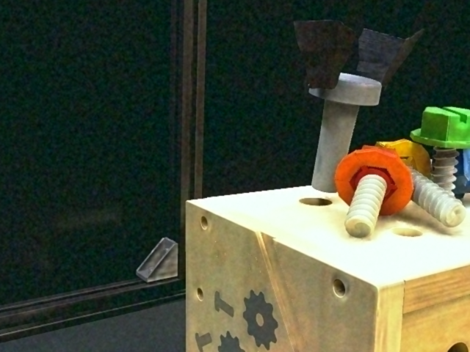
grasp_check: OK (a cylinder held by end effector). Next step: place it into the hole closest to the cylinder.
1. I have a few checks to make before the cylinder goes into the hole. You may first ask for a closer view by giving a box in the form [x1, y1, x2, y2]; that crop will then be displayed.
[250, 70, 400, 220]
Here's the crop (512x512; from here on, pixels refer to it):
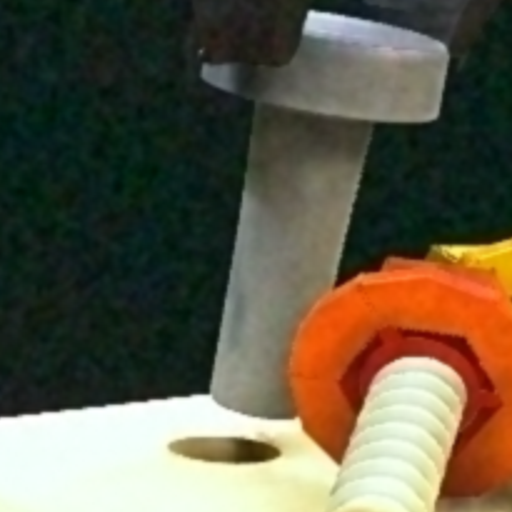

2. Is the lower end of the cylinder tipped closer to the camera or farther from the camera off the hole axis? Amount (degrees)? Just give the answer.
5° farther

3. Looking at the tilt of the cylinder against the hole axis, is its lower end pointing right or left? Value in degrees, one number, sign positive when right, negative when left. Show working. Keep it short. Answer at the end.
Lower end at (257, 404)
50 mm back along its center line: (325, 61)
If it were straight, that would be at (281, 54)
The difference has a component of 43.9 px right
At about 7.32 px/mm, that's 43.9 / 7.32 = 6.0 mm
Its top leans asin(6.0 / 50) = 7° that way, so its lower end points left
So: -7

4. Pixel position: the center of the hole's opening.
(223, 449)

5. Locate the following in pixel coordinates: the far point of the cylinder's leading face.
(258, 390)

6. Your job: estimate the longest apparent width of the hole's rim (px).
113

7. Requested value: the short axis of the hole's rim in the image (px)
26

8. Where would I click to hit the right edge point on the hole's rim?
(281, 453)

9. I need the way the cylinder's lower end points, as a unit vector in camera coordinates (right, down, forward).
[-0.14, 0.95, 0.29]

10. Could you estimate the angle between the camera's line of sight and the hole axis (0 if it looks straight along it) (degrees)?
76

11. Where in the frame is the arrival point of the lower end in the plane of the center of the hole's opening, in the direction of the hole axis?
(254, 445)
